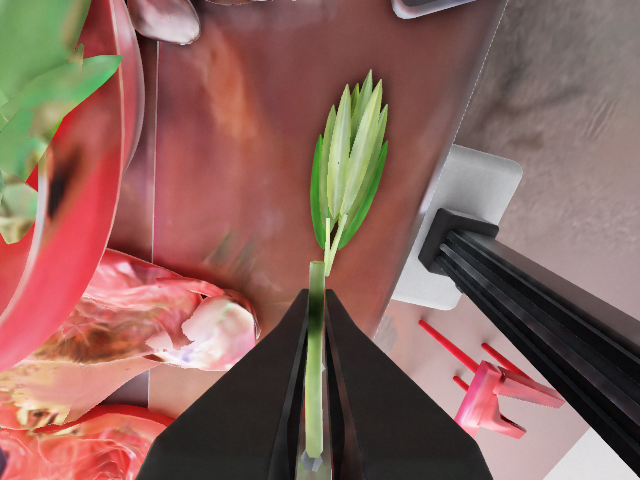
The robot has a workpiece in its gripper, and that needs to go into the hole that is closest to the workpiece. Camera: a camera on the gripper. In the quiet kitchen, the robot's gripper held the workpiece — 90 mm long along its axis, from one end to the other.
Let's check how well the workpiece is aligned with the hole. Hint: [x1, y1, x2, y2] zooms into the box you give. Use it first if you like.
[250, 360, 370, 480]
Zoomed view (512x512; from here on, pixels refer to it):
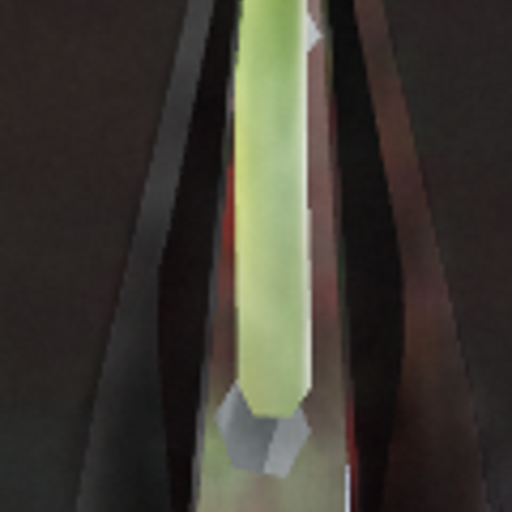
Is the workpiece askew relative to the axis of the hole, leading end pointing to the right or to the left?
Right
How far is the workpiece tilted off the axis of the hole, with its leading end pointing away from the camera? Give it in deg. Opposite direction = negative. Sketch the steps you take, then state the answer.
If it were straight, the workpiece would be seen about 32° from end-on
It's seen about 42° from end-on
Its rear end leans 42 - 32 = 10° further from the camera, so its leading end points nearer to the camera
Answer: -10
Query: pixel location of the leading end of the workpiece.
(274, 386)
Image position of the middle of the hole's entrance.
(262, 423)
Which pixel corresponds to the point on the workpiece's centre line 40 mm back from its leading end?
(279, 53)
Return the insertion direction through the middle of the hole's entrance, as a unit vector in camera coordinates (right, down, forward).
[-0.19, 0.92, 0.35]
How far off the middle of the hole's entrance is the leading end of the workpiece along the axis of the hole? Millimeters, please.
6.1 mm
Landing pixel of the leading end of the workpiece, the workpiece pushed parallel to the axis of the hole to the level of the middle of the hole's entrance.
(264, 421)
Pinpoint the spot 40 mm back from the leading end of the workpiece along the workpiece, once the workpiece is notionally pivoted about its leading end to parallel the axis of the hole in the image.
(350, 123)
